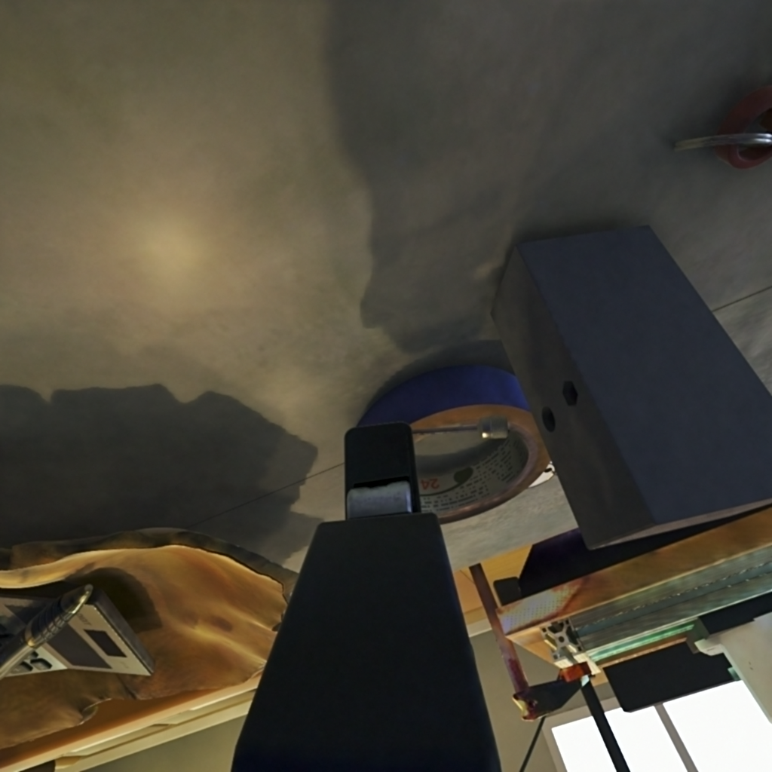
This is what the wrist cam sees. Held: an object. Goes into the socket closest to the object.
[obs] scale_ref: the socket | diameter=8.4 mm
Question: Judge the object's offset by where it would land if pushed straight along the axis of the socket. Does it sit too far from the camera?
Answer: Yes.
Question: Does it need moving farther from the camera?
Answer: No.
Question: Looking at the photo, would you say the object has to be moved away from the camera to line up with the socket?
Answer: No
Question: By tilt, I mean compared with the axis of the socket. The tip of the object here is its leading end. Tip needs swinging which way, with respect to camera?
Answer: Away from the camera.
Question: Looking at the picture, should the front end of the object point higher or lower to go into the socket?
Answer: higher
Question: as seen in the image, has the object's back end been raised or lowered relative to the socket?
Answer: it's been raised.
